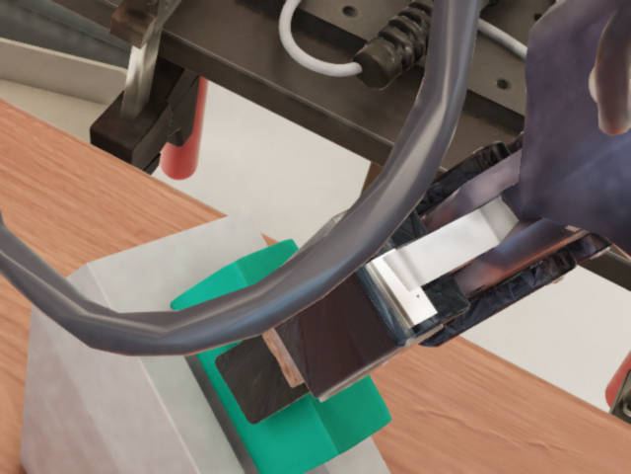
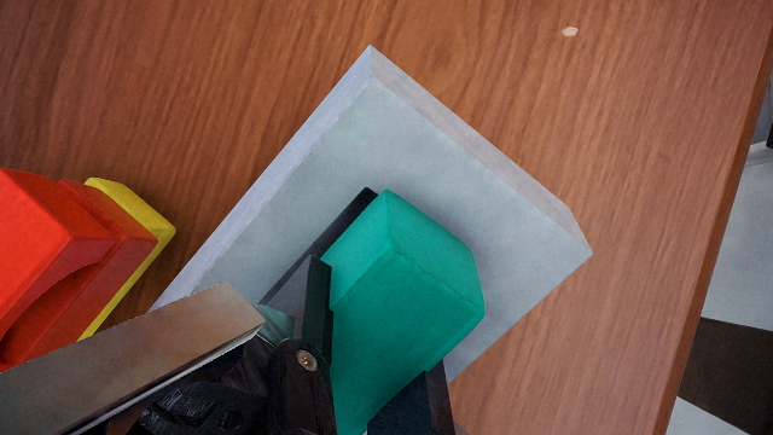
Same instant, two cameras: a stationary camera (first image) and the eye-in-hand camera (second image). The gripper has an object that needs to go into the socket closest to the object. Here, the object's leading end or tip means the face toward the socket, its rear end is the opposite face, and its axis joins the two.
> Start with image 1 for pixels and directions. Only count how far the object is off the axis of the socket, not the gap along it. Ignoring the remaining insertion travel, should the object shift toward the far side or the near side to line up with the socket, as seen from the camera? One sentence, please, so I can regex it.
It should shift toward the near side.
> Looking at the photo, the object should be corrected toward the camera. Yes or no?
Yes
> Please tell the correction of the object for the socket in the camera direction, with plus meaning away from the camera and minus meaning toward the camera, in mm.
-2.4 mm
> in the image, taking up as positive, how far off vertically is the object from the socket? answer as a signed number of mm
+5.2 mm
